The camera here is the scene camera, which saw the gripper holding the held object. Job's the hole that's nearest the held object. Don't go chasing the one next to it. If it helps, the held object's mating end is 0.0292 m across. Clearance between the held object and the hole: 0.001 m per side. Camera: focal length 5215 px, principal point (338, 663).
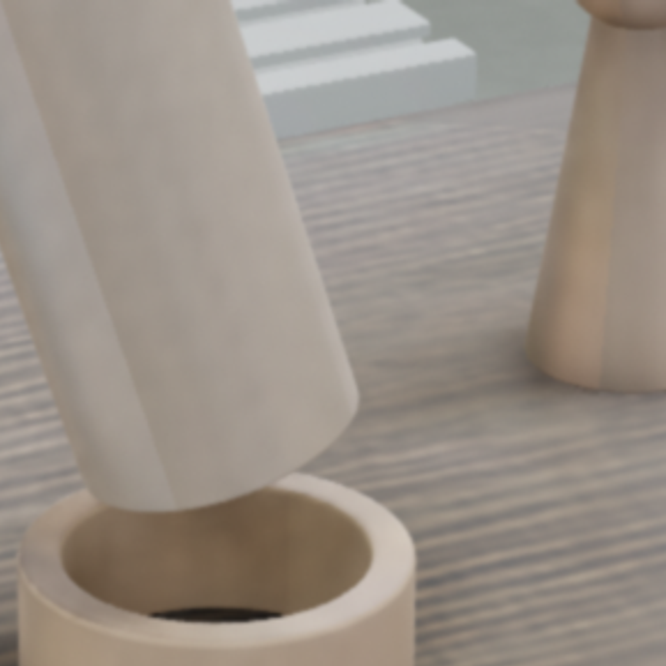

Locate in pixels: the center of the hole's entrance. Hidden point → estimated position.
(216, 548)
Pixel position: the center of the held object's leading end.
(221, 438)
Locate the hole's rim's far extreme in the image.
(216, 480)
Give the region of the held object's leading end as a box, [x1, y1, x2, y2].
[83, 365, 359, 514]
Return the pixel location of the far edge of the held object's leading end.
(220, 375)
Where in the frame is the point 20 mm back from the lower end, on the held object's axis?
(161, 265)
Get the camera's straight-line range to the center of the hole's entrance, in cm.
53.3 cm
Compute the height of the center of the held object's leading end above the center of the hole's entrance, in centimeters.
1.3
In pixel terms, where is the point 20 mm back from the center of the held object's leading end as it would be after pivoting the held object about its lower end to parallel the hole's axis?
(221, 255)
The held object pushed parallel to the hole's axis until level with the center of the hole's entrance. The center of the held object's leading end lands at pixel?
(221, 549)
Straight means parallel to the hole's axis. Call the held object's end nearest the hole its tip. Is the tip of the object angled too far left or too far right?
Too far right
